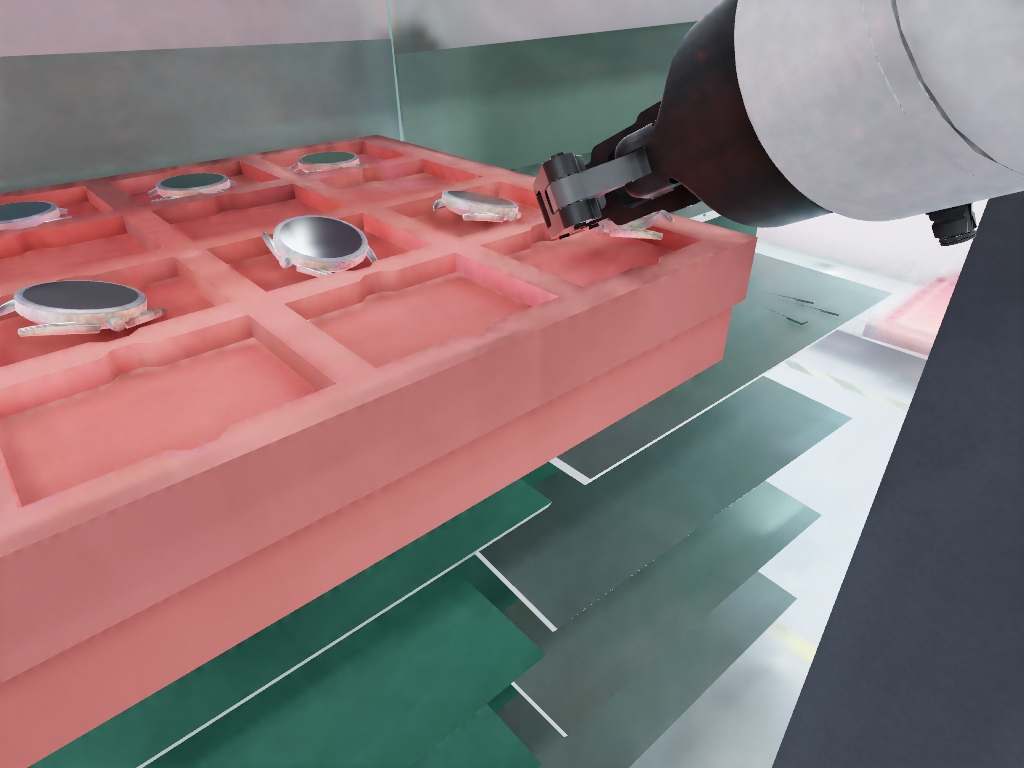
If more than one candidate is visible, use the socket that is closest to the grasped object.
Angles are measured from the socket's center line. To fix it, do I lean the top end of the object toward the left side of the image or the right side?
Left side
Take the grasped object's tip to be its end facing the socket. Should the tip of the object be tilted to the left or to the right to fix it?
The tip should be tilted to the right.
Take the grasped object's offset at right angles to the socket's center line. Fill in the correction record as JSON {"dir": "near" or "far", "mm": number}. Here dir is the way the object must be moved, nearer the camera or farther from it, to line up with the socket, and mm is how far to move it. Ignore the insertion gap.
{"dir": "near", "mm": 8}
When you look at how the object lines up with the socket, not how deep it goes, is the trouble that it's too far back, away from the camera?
Yes
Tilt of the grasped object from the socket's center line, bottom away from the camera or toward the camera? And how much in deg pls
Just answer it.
6° away
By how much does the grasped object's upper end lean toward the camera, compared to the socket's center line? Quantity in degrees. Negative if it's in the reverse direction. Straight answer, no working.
6
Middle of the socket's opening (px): (591, 242)
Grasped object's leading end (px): (612, 220)
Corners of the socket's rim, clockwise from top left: (473, 243), (592, 208), (710, 242), (590, 290)
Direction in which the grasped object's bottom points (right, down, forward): [-0.04, 0.79, 0.61]
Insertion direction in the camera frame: [0.00, 0.85, 0.52]
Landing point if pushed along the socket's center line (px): (611, 238)
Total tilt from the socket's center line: 6°
